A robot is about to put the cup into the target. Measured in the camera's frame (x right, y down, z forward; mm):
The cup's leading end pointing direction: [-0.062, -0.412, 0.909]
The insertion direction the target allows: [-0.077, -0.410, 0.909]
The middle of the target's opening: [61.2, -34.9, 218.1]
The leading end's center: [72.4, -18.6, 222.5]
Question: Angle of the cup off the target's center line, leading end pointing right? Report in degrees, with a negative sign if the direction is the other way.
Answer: 1
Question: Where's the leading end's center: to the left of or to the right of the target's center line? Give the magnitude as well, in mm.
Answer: right, 10.9 mm
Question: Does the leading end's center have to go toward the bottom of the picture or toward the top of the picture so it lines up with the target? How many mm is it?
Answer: up, 16.6 mm
